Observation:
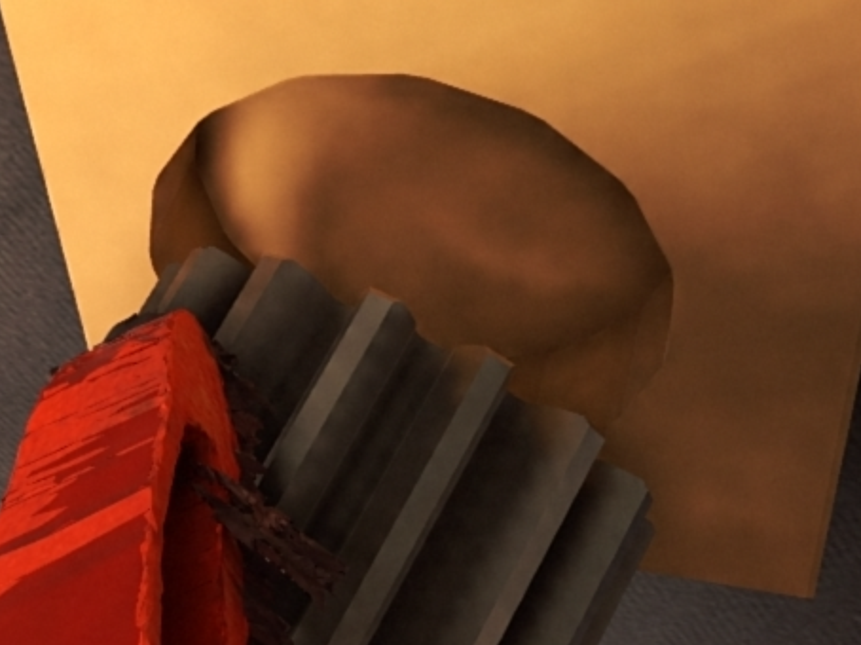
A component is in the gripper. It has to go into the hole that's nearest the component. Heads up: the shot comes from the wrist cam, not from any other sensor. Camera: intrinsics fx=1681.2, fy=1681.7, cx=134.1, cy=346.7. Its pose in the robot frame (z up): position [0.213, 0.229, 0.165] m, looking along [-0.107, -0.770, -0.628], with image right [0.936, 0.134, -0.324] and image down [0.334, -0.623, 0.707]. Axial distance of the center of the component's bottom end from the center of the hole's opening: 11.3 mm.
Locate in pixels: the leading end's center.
(402, 399)
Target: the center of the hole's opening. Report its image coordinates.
(398, 287)
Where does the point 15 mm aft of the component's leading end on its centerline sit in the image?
(310, 564)
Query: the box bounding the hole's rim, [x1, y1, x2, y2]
[149, 73, 672, 462]
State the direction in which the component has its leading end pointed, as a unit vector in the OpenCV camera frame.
[0.51, -0.83, 0.23]
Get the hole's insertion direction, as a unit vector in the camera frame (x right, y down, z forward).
[0.32, -0.71, 0.63]
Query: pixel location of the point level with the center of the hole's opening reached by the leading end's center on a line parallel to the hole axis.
(433, 300)
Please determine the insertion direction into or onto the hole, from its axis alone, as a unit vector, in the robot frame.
[0.00, 0.00, -1.00]
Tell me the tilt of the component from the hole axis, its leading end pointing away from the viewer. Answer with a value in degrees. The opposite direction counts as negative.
-24
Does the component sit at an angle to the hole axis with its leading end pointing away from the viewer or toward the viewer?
toward
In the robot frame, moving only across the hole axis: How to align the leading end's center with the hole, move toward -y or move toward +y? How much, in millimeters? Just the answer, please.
+y, 0.1 mm
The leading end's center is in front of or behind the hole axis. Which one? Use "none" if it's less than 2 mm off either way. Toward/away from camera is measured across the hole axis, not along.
none
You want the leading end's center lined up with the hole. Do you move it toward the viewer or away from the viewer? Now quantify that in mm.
toward, 0.3 mm
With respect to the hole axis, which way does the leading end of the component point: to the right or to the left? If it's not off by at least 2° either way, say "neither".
right
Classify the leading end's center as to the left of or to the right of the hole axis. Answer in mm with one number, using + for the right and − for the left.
3.0
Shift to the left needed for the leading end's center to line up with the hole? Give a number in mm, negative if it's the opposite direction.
3.0
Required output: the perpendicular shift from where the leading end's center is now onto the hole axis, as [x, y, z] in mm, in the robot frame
[-3.0, 0.1, 0.0]
